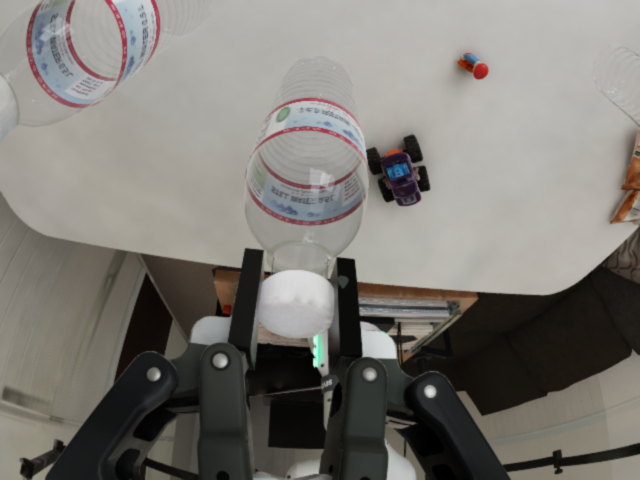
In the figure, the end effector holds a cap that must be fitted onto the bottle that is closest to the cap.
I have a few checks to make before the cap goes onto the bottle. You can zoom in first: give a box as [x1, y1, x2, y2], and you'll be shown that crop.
[240, 240, 350, 350]
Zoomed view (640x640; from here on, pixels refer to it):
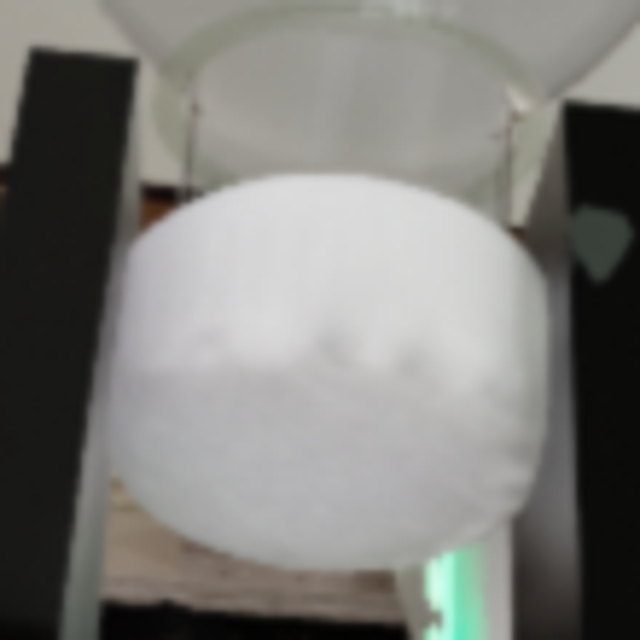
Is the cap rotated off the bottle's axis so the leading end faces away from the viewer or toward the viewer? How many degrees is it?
Away, 10°
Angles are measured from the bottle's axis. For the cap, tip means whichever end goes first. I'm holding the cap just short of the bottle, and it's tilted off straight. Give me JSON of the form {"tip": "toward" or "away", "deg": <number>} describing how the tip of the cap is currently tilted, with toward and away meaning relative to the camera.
{"tip": "away", "deg": 10}
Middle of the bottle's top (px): [341, 252]
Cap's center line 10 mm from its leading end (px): [326, 447]
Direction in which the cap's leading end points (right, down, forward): [-0.01, -0.67, 0.75]
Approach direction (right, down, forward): [0.02, -0.78, 0.62]
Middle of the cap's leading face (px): [332, 318]
